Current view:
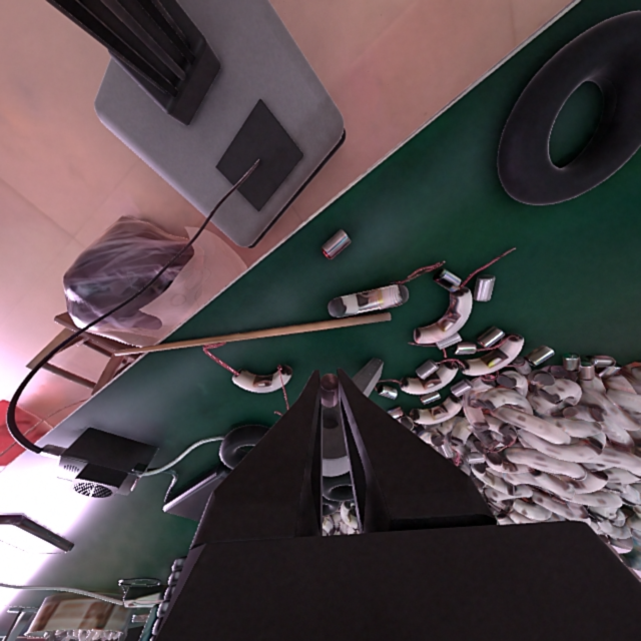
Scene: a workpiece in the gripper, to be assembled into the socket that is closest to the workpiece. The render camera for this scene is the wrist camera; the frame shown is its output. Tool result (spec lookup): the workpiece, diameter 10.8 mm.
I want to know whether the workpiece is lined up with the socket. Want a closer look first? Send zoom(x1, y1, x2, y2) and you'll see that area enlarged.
zoom(250, 340, 360, 450)
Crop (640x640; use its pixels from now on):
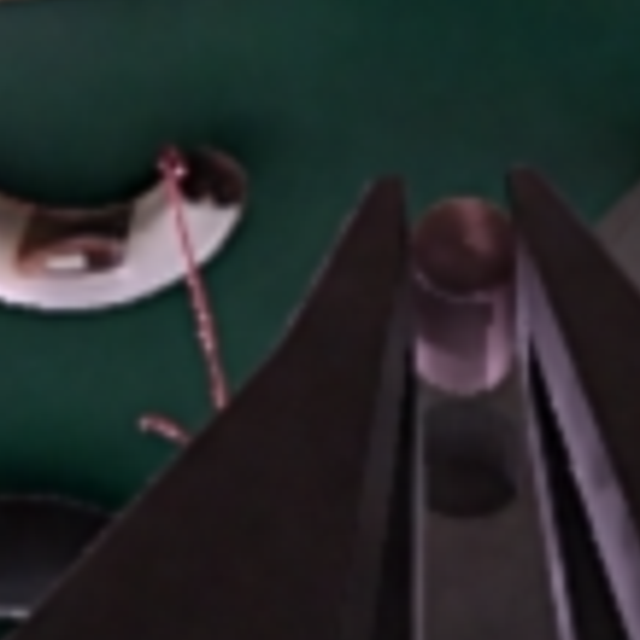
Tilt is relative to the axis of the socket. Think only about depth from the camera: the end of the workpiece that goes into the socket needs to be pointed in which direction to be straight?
Toward the camera
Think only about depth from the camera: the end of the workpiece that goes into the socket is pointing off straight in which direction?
Away from the camera
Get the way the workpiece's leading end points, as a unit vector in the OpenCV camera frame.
[0.00, 0.77, 0.64]
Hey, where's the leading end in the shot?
(461, 344)
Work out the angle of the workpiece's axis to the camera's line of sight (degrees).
29
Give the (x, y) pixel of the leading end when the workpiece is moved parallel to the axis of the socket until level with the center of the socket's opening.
(456, 496)
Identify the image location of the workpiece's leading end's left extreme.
(409, 341)
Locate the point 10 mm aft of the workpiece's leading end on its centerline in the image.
(464, 292)
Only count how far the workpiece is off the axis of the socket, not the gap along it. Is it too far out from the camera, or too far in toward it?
Too far in toward the camera, 5.1 mm.
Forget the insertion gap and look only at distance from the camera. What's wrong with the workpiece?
Too close to the camera.
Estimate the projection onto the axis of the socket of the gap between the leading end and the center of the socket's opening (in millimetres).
26.2
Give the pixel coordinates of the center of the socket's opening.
(462, 456)
